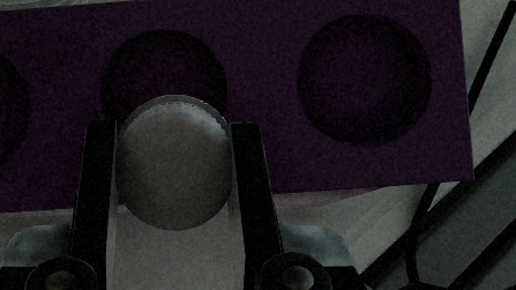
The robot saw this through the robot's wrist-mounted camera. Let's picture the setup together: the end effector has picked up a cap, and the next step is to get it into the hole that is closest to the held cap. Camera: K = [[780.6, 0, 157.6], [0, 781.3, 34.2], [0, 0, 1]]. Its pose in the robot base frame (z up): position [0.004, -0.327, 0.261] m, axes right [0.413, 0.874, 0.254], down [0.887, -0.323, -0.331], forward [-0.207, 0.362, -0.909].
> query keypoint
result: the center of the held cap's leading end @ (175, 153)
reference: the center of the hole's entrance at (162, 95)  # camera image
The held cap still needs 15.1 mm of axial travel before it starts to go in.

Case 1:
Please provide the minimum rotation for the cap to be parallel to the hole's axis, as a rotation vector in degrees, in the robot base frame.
[-3, -6, -2]

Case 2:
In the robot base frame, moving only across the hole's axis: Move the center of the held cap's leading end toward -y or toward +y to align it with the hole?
+y

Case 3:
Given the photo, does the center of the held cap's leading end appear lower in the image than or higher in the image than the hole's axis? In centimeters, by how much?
1.2 cm lower

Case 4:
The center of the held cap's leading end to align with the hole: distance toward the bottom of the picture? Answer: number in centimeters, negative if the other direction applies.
-1.2

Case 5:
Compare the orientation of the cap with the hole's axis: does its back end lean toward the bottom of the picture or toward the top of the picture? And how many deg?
6.5° down

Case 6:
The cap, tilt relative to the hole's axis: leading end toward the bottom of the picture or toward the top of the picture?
up

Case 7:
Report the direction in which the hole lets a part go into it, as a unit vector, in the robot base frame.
[-0.17, 0.39, -0.90]

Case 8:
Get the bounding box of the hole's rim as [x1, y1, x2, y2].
[96, 28, 229, 162]

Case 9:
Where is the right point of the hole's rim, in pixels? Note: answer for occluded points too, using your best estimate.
(229, 95)

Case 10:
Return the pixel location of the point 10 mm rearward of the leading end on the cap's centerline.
(174, 164)

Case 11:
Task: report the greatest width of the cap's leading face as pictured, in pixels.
120

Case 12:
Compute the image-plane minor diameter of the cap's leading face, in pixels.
117

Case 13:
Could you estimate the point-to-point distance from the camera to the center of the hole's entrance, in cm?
19.3 cm

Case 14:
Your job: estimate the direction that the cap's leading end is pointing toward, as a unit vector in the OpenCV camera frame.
[0.04, -0.10, 0.99]

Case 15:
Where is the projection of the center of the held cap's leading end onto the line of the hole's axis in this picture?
(160, 99)

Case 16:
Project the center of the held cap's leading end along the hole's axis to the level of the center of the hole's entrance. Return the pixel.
(176, 145)

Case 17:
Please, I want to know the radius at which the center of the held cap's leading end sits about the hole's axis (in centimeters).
1.3

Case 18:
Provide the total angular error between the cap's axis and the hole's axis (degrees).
6.5
